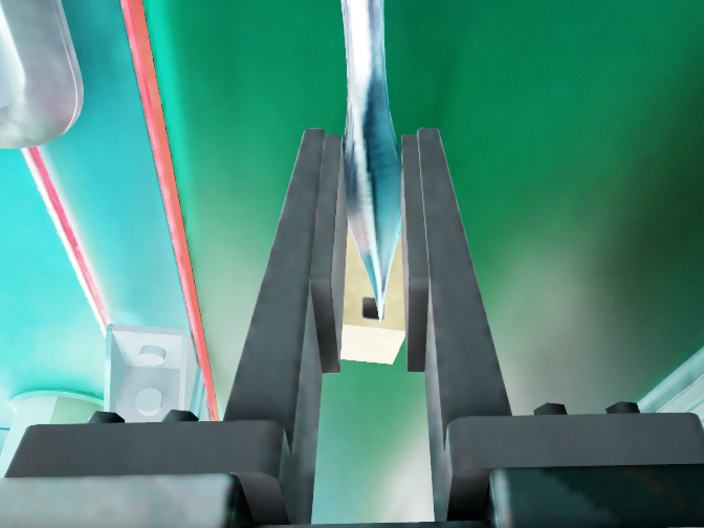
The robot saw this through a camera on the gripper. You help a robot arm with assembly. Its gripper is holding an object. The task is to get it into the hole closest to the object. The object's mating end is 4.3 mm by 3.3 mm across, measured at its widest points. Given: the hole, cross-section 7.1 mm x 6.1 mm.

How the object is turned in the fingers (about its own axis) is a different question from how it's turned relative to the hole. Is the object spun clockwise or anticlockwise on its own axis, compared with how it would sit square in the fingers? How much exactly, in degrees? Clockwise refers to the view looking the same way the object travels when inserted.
10° anticlockwise
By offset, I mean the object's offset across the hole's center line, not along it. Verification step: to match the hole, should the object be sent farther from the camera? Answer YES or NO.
YES
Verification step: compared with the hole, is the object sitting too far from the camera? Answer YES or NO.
NO
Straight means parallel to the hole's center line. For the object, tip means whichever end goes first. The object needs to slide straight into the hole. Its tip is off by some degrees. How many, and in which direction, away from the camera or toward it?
4 degrees, away from the camera.
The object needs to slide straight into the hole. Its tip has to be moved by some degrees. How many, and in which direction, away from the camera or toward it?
4 degrees, toward the camera.
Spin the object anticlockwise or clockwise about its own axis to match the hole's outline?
Clockwise
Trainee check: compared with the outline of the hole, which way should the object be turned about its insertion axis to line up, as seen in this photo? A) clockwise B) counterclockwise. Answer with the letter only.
A
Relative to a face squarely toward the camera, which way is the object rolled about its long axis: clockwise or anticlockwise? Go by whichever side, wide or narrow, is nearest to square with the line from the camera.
Anticlockwise
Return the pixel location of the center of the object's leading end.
(380, 319)
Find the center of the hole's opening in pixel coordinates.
(373, 308)
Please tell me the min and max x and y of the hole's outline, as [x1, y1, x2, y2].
[362, 297, 383, 319]
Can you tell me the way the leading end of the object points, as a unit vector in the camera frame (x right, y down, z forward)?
[0.00, 0.55, 0.83]
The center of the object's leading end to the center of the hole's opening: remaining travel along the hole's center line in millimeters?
7.8 mm
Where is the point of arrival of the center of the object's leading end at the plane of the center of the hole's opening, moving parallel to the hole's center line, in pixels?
(375, 332)
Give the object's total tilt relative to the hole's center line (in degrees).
13
